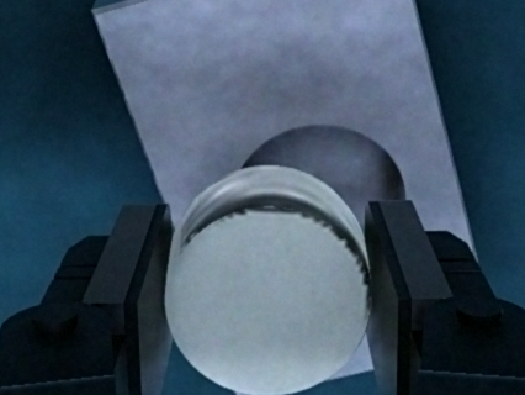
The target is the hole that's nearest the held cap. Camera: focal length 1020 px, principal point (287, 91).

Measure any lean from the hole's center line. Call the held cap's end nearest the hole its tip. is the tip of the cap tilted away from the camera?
yes

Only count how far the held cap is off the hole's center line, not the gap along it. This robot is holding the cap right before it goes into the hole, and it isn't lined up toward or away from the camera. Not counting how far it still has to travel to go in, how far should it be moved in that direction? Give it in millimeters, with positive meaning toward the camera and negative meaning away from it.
-8 mm

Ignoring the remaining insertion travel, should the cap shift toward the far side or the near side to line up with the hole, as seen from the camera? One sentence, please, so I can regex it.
It should shift toward the far side.

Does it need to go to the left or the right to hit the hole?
right

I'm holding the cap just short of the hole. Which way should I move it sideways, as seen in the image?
Right.

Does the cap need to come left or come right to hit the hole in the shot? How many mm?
Right, 9 mm
